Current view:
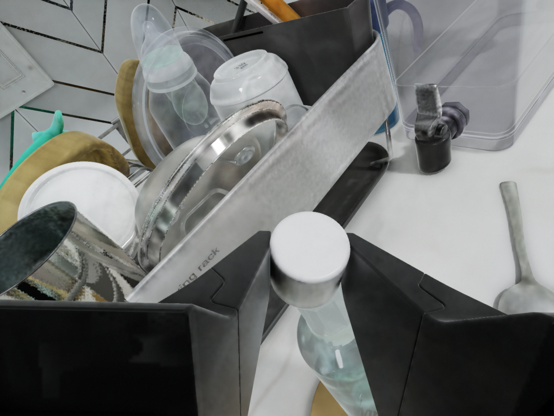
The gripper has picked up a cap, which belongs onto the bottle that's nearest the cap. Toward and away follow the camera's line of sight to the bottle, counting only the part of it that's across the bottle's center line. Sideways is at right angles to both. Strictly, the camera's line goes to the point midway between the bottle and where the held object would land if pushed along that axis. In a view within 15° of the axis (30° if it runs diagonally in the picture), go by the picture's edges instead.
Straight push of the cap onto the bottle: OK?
Not yet. Swing the cap's upper end 15° left and 22° away from the camera, pivoting on its leading end. Then push it straight on.

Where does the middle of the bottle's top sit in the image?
(314, 287)

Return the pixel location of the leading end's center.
(304, 274)

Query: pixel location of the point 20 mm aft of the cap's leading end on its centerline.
(309, 245)

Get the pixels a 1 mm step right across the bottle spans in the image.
2.9

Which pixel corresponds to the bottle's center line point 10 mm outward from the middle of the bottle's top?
(304, 271)

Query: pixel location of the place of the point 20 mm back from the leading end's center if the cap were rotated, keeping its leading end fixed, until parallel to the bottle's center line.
(281, 235)

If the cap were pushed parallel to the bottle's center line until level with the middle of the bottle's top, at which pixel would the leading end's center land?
(312, 287)
